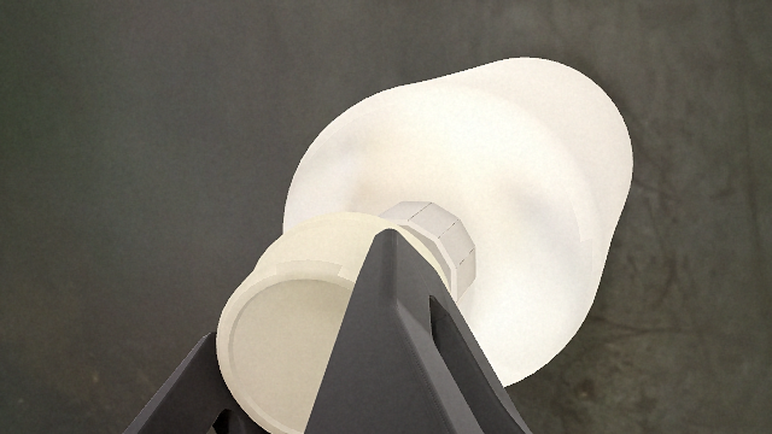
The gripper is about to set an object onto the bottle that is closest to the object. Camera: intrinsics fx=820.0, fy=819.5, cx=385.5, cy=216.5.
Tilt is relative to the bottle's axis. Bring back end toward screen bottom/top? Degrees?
Toward screen top, 3.9°
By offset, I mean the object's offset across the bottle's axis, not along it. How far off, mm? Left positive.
-4.0 mm
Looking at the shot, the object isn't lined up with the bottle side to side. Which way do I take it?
Left
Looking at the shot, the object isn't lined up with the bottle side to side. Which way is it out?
Right
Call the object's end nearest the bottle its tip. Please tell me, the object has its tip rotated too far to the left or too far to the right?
Too far to the left.
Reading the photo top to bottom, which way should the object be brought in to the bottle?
Toward the bottom
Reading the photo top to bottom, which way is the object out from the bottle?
Toward the top
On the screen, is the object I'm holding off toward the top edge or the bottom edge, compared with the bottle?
top
